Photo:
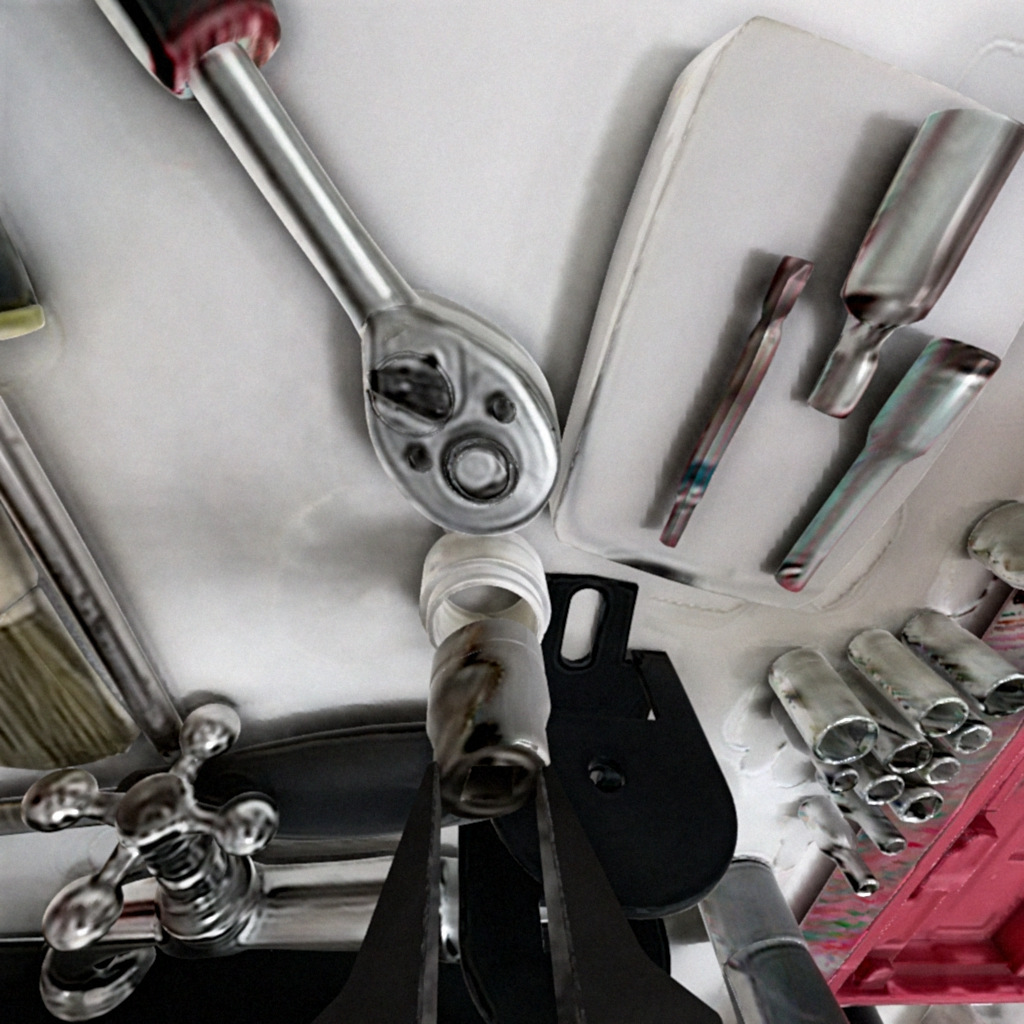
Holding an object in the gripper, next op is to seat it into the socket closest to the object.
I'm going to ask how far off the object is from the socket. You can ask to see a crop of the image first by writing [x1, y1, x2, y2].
[270, 420, 660, 810]
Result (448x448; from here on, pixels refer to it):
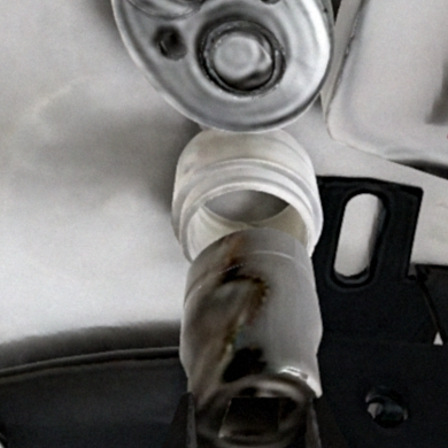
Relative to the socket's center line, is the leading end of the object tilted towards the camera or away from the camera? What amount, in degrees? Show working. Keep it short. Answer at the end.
Leading end at (247, 275)
20 mm back along its center line: (252, 391)
If it were straight, that would be at (253, 383)
The difference has a component of 8.1 px away from the camera
At about 5.71 px/mm, that's 8.1 / 5.71 = 1.4 mm
Its rear end leans asin(1.4 / 20) = 4° that way, so its leading end points towards the camera
Answer: towards, 4°
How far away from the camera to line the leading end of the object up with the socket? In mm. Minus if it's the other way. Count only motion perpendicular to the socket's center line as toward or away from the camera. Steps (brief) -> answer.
Leading end at (247, 275), socket at (247, 239)
Gap along the axis ≈ 14.9 mm
Pushed straight in, it lands at (243, 218)
Its miss has a component of 21.7 px towards the camera
Scale that way ≈ 4.67 px/mm
Offset = 21.7 / 4.67 = 4.6 mm
Answer: 4.6
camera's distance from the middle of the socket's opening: 11.4 cm
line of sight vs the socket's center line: 37°
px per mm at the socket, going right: 5.7
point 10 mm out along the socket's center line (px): (249, 277)
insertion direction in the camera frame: [-0.08, -0.43, 0.90]
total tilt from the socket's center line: 4°
